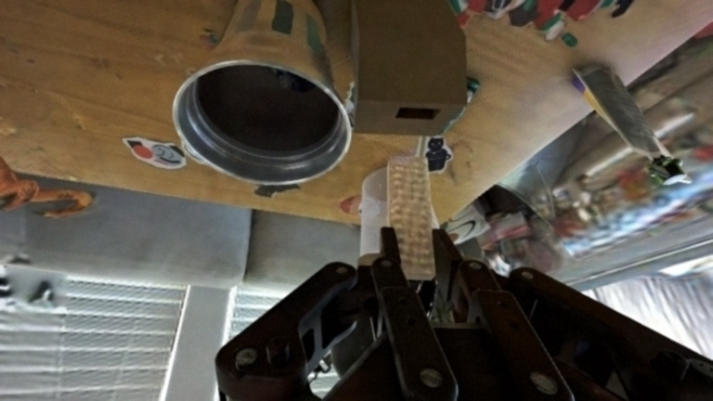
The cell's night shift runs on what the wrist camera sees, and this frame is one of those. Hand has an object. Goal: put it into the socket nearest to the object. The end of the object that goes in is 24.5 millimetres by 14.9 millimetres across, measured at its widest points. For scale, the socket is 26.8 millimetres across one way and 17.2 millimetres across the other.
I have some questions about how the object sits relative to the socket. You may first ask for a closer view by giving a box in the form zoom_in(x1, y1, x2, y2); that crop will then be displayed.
zoom_in(270, 10, 560, 300)
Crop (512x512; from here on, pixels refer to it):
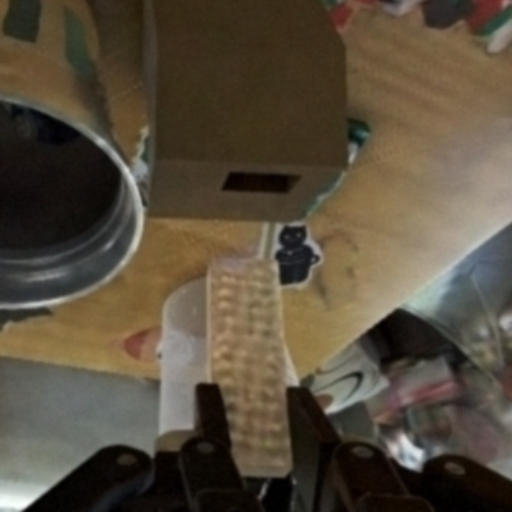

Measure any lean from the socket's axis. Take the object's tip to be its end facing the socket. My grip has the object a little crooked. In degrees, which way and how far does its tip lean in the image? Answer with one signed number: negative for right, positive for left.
2°

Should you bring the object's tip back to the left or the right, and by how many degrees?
The right, 2°

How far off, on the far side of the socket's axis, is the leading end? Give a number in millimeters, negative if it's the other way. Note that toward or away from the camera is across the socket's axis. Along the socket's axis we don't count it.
0

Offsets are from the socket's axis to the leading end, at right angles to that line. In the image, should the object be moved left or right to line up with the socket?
Right

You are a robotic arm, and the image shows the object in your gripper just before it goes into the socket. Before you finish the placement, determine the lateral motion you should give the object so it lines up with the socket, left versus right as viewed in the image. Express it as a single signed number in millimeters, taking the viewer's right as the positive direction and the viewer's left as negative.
+7 mm

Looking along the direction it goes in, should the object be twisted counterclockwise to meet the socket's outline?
No.

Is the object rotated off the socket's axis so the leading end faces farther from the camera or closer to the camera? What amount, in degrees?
20° farther
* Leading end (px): (241, 269)
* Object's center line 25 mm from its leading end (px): (243, 328)
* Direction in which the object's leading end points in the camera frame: [0.04, -0.89, 0.45]
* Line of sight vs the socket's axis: 67°
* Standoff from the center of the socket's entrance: 33 mm
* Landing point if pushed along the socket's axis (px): (241, 184)
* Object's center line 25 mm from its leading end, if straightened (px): (241, 336)
